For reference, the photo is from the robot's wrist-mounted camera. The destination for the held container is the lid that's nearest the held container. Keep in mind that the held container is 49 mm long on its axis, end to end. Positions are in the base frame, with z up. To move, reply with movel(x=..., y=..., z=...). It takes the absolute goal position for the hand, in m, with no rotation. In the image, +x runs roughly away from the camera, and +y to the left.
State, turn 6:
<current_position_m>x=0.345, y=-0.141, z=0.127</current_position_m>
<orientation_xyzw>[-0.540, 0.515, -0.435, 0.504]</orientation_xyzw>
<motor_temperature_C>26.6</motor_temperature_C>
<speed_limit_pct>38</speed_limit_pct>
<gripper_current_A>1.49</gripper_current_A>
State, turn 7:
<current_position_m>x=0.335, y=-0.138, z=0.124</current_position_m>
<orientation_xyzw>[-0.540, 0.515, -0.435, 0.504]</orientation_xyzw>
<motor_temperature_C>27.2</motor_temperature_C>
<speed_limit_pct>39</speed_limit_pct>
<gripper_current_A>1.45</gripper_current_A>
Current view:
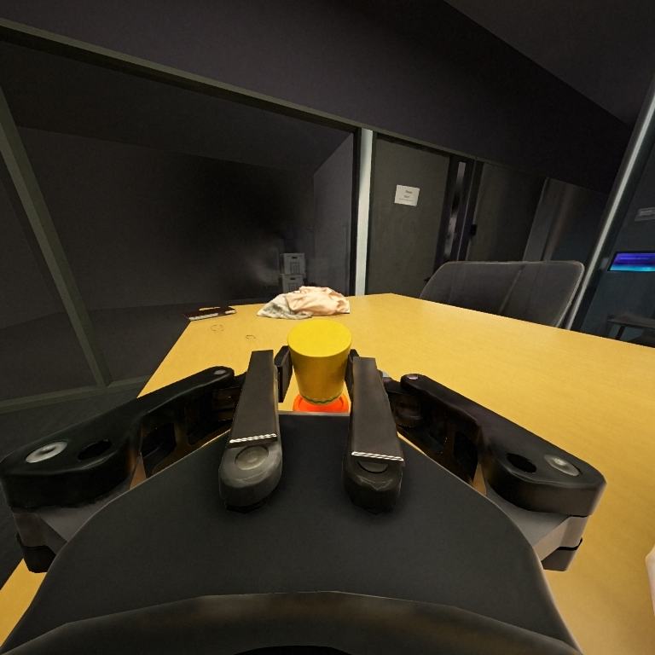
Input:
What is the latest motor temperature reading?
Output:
27.2 C
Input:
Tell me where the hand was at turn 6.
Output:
x=0.345, y=-0.141, z=0.127
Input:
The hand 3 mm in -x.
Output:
movel(x=0.332, y=-0.138, z=0.124)
